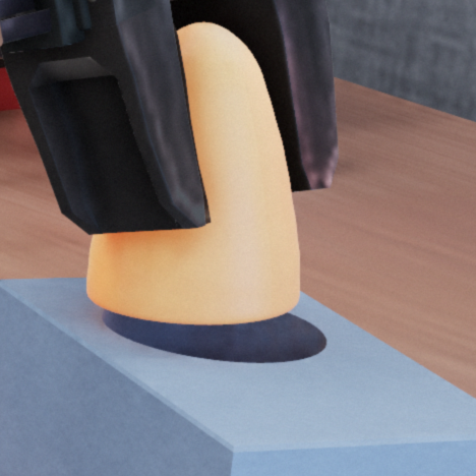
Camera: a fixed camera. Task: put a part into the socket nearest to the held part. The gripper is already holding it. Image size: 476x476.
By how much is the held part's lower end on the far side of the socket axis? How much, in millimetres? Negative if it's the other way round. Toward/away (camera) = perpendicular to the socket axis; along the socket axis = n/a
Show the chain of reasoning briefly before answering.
Leading end at [192, 298], socket at [214, 327]
Gap along the axis ≈ 4.7 mm
Pushed straight in, it lands at [189, 324]
Its miss has a component of 0.1 px nearer to the camera
Scale that way ≈ 1.65 px/mm
Offset = 0.1 / 1.65 = 0.1 mm
=> -0.1
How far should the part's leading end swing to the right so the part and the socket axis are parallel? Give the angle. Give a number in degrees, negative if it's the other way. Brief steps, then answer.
Leading end at [192, 298]
30 mm back along its center line: [199, 126]
If it were straight, that would be at [214, 127]
The difference has a component of 15.2 px to the left
At about 5.96 px/mm, that's 15.2 / 5.96 = 2.6 mm
Its rear end leans asin(2.6 / 30) = 5° that way, so its leading end points to the right
=> -5
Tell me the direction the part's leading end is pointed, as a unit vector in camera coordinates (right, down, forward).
[-0.04, 0.96, 0.29]
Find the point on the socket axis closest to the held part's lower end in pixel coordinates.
[217, 301]
